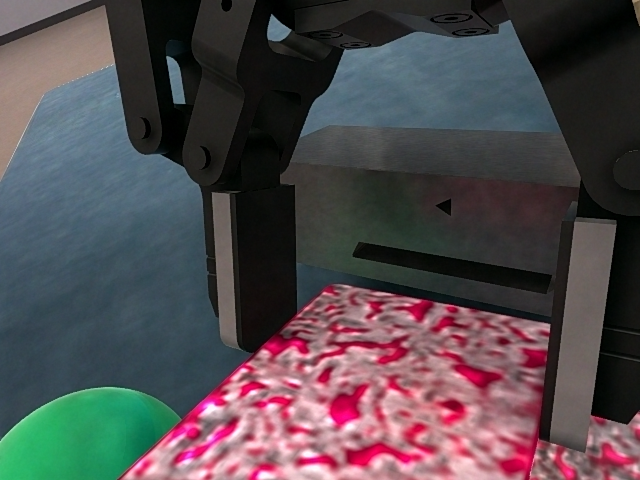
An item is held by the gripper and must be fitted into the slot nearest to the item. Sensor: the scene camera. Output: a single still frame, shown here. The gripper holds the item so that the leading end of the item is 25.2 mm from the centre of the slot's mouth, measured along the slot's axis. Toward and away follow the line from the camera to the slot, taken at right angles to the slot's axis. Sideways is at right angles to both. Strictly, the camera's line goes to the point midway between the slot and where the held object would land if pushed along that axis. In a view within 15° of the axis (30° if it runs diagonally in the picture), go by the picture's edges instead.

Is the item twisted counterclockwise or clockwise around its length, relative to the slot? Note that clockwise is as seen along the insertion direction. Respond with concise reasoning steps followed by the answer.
Across its leading end, its midline runs from [330, 286] to [556, 330]
Matched to the slot, that would run from [330, 283] to [555, 334]
So it's rolled about 2° counterclockwise
=> counterclockwise
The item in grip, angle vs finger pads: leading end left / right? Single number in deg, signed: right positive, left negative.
1
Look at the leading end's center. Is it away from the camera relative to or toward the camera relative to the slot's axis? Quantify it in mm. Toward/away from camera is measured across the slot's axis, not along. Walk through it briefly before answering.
Leading end at [429, 305], slot at [444, 265]
Gap along the axis ≈ 25.2 mm
Pushed straight in, it lands at [458, 262]
Its miss has a component of 10.5 px toward the camera
Scale that way ≈ 2.85 px/mm
Offset = 10.5 / 2.85 = 3.7 mm
=> toward, 3.7 mm
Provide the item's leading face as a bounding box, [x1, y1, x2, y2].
[331, 283, 556, 337]
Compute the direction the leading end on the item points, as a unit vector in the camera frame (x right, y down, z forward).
[0.52, -0.39, 0.76]
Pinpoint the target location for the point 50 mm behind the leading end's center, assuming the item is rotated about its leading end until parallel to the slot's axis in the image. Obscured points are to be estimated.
[330, 451]
